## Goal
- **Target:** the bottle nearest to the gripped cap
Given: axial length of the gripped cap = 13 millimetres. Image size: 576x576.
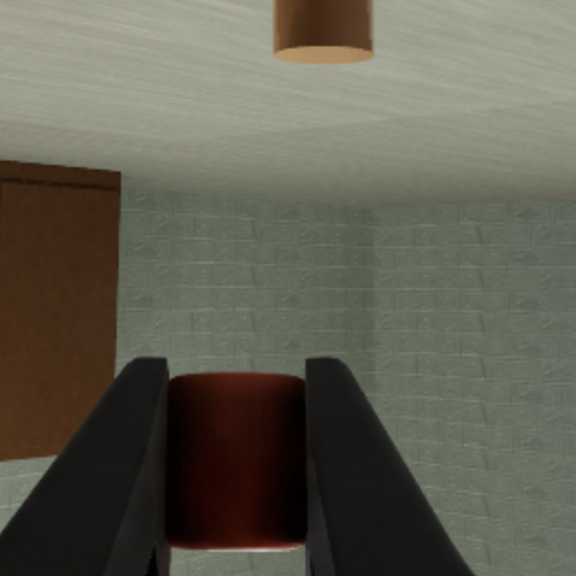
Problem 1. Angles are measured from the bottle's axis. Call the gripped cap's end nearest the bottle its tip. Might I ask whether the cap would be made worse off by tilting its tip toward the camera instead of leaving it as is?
No
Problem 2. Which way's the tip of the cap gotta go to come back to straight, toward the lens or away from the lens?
Toward
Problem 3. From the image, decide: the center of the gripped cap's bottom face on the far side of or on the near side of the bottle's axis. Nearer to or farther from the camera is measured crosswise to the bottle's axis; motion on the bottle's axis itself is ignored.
Near side
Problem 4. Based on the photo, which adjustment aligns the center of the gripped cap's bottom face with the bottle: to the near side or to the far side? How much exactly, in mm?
3.4 mm to the far side
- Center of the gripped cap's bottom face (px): [237, 377]
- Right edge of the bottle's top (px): [375, 55]
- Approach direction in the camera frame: [0.01, -0.98, 0.21]
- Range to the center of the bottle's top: 11.8 cm
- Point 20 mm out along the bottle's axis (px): [324, 278]
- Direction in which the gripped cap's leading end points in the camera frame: [0.00, -0.94, 0.35]
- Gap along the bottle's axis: 28.3 mm
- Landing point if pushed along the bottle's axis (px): [241, 48]
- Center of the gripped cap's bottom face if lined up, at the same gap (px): [324, 376]
